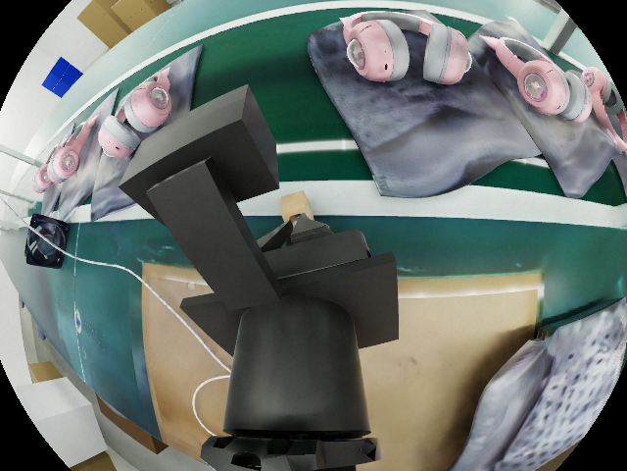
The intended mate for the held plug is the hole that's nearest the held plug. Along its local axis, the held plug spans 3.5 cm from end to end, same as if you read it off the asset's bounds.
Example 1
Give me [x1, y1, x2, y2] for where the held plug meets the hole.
[260, 180, 360, 280]
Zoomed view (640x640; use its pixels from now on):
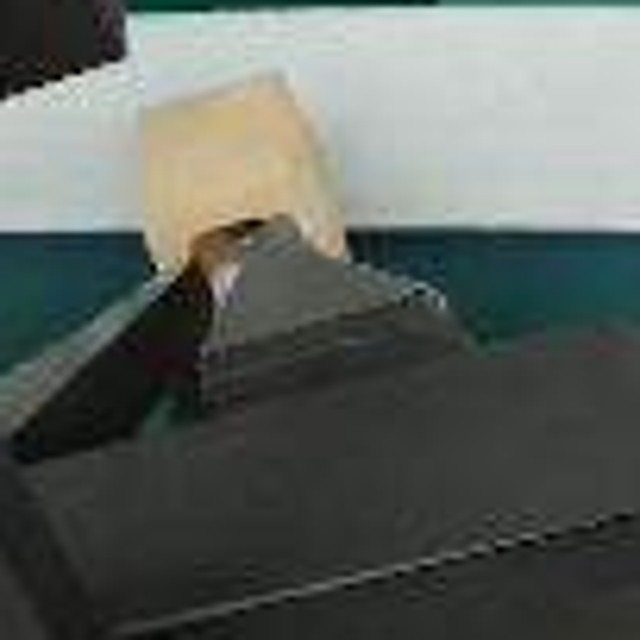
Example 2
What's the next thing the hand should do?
Swing the held plug's tail end 5° towards the camera, pivoting on its leading end. Move the held plug 3 mm left and 4 mm away from the camera. Then push it straight in.
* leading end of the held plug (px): (253, 240)
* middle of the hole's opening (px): (234, 244)
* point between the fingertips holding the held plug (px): (249, 280)
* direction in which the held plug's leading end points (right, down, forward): [-0.11, -0.76, 0.64]
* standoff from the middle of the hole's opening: 4 mm
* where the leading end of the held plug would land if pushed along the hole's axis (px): (251, 223)
